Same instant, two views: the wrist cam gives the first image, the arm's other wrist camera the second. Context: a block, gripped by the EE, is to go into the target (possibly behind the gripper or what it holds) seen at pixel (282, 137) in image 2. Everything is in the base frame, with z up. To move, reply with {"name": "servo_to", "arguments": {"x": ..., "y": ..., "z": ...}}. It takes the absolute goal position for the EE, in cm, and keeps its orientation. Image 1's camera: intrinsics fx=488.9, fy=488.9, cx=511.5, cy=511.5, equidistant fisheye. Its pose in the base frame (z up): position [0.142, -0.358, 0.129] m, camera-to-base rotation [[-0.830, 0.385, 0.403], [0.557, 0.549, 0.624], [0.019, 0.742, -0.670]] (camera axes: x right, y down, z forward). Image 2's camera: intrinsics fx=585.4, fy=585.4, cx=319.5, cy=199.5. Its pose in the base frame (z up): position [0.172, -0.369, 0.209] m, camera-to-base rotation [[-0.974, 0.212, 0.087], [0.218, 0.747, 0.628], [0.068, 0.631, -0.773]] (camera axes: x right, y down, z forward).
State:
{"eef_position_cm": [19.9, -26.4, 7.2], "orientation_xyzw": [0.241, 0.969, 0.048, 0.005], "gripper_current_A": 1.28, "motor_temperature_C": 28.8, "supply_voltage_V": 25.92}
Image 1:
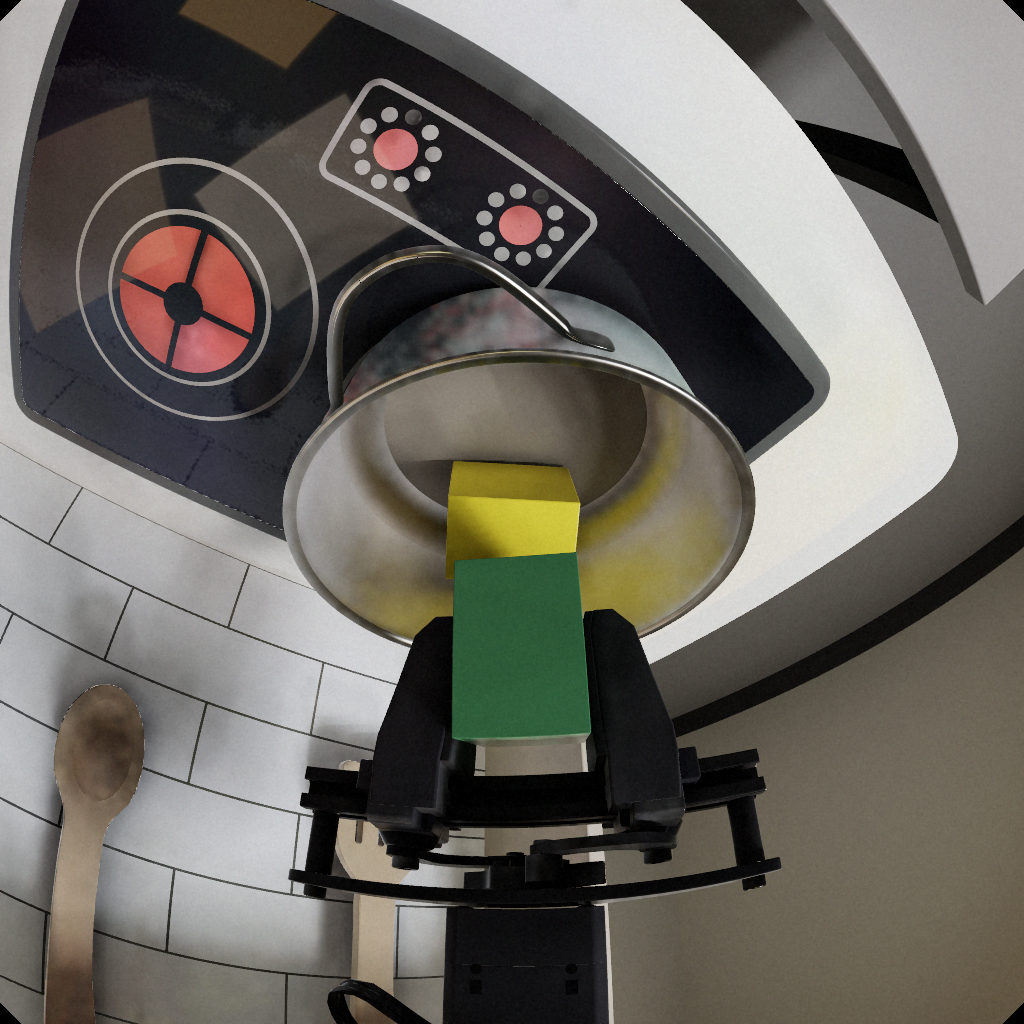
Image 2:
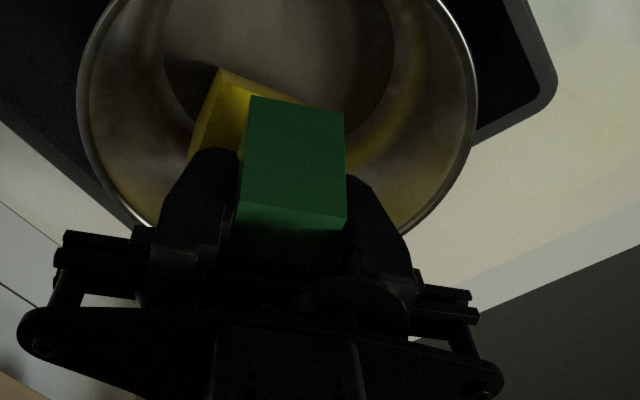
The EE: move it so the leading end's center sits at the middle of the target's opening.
{"name": "servo_to", "arguments": {"x": 19.9, "y": -26.4, "z": 6.5}}
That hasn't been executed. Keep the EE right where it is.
{"name": "servo_to", "arguments": {"x": 19.9, "y": -26.4, "z": 7.2}}
